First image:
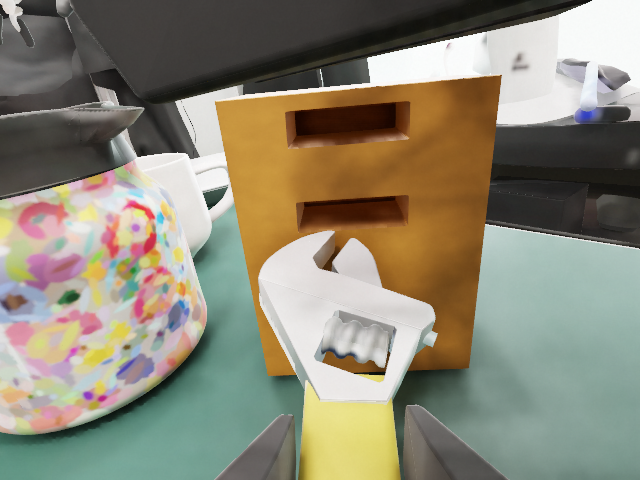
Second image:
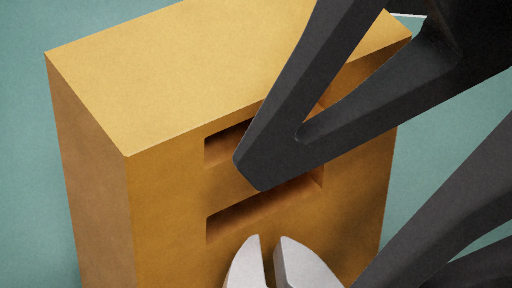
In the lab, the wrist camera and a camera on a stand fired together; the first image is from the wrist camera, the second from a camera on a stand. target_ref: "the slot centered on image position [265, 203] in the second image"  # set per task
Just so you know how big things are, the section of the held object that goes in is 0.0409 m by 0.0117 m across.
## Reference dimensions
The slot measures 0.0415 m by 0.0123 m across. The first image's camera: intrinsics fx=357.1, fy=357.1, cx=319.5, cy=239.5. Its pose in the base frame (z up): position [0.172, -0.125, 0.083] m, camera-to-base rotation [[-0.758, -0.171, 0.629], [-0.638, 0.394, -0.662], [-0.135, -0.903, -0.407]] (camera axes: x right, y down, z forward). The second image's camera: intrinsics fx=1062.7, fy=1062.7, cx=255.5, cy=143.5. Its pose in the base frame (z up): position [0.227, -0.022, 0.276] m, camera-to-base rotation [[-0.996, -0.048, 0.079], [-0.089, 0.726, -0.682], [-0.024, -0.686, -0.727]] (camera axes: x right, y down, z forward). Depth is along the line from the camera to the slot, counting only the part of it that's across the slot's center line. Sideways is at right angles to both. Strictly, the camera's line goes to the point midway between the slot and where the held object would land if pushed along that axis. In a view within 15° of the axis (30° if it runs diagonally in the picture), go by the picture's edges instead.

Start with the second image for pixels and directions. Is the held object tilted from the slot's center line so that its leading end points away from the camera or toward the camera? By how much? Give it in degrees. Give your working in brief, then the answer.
If it were straight, the held object would be seen about 58° from end-on
It's seen about 70° from end-on
Its rear end leans 70 - 58 = 12° away from the camera, so its leading end points toward the camera
Answer: Toward, 12°
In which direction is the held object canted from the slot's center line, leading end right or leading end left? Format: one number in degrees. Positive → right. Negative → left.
7
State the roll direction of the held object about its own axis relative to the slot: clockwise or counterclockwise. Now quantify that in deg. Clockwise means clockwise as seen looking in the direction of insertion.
Clockwise, 6°
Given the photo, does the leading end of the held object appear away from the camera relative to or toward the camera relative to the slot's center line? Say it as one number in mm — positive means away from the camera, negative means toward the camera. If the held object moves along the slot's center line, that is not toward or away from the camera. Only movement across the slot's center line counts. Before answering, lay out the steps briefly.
The second image: leading end at (245, 244), slot at (265, 203)
The first image: leading end at (326, 240), slot at (351, 214)
Let g be the gap along the axis, d the offset away from the second image's camera, and s the offset to the right in the second image
s ≈ -12.3 mm
In the second image it looks 5.3 mm out along the axis: 0.84 g + 0.55 d + 0.01 s = 5.3
In the first image it looks 8.3 mm out along the axis: 0.35 g + 0.87 d - 0.34 s = 8.3
Solving: g = 4.6 mm, d = 2.9 mm
Answer: 2.9
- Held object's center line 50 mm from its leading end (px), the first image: (322, 358)
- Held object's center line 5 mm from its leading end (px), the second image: (254, 258)
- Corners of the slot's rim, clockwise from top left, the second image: (205, 217), (324, 161), (322, 189), (205, 245)
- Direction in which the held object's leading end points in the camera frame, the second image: [-0.51, -0.75, 0.42]
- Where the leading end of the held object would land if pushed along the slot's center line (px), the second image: (237, 234)
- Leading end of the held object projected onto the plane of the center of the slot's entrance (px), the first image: (327, 235)
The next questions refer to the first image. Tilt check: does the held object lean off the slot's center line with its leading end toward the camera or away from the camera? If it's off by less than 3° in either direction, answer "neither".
Toward
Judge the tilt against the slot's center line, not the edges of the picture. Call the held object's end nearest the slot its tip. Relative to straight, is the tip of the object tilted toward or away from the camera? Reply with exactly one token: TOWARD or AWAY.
TOWARD
